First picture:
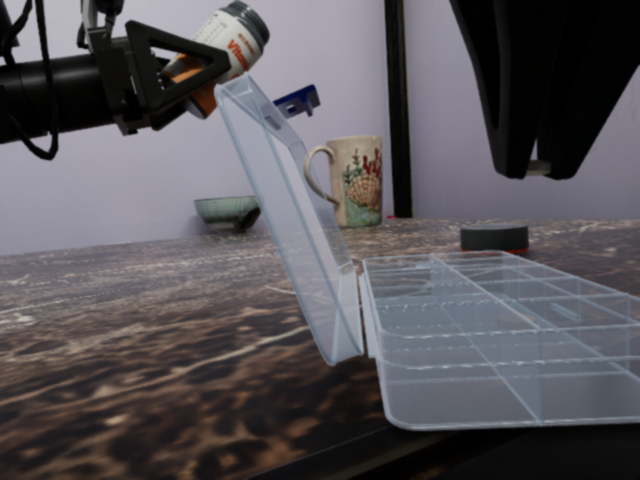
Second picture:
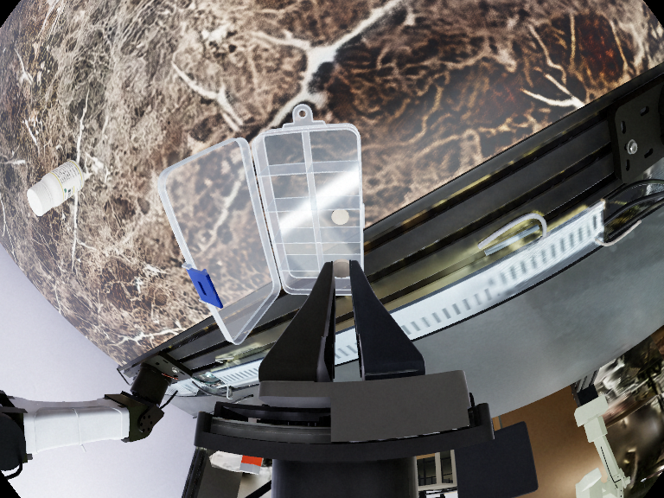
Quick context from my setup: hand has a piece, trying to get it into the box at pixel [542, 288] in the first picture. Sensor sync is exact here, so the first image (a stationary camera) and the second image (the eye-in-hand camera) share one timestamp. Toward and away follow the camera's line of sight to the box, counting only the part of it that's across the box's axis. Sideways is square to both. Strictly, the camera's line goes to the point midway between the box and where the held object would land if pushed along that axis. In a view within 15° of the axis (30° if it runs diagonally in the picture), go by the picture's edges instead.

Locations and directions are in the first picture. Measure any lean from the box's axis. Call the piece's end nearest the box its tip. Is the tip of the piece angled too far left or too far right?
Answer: Too far left

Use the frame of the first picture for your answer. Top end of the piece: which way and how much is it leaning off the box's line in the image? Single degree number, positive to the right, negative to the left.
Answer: 5°

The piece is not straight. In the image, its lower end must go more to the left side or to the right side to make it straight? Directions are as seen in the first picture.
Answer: right

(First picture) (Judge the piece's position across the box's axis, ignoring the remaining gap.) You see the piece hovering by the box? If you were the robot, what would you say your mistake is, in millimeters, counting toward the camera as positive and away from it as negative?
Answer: -18.3 mm

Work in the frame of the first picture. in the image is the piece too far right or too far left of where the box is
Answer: too far left

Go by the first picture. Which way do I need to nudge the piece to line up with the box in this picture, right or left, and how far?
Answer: Right, 2.6 mm

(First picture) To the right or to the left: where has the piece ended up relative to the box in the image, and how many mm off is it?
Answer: To the left, 2.6 mm
